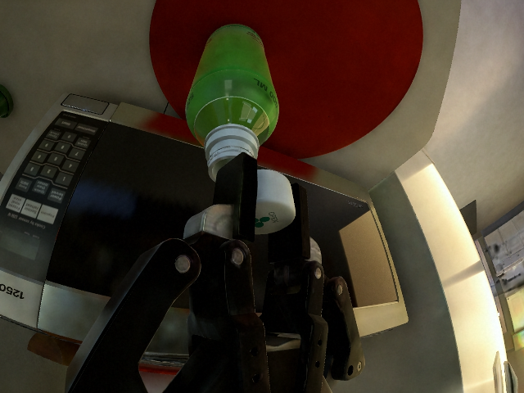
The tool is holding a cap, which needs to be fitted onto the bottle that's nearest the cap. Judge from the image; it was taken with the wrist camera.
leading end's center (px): [259, 189]
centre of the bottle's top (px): [231, 172]
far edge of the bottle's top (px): [232, 187]
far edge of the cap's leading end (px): [259, 206]
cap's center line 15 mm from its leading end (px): [262, 215]
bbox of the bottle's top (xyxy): [207, 155, 254, 186]
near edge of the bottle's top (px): [229, 155]
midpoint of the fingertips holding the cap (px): [263, 178]
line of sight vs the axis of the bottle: 48 degrees
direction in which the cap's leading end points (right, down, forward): [-0.09, -0.80, 0.59]
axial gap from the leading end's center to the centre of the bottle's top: 14.9 mm
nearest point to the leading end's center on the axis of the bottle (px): [231, 194]
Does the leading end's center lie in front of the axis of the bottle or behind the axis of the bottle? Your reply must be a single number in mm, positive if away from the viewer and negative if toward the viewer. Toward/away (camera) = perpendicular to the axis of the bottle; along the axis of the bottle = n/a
-3.3
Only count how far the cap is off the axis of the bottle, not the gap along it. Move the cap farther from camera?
Yes
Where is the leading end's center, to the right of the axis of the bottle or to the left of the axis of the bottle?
right
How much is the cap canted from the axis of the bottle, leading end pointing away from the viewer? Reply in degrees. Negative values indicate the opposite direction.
0
